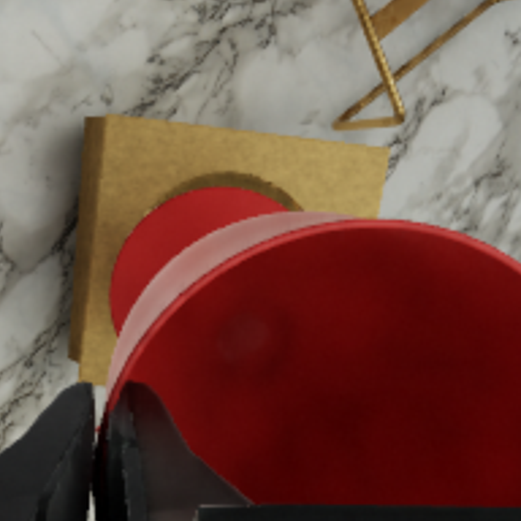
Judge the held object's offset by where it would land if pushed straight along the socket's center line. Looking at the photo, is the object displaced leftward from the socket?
Yes
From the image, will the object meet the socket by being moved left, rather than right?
No
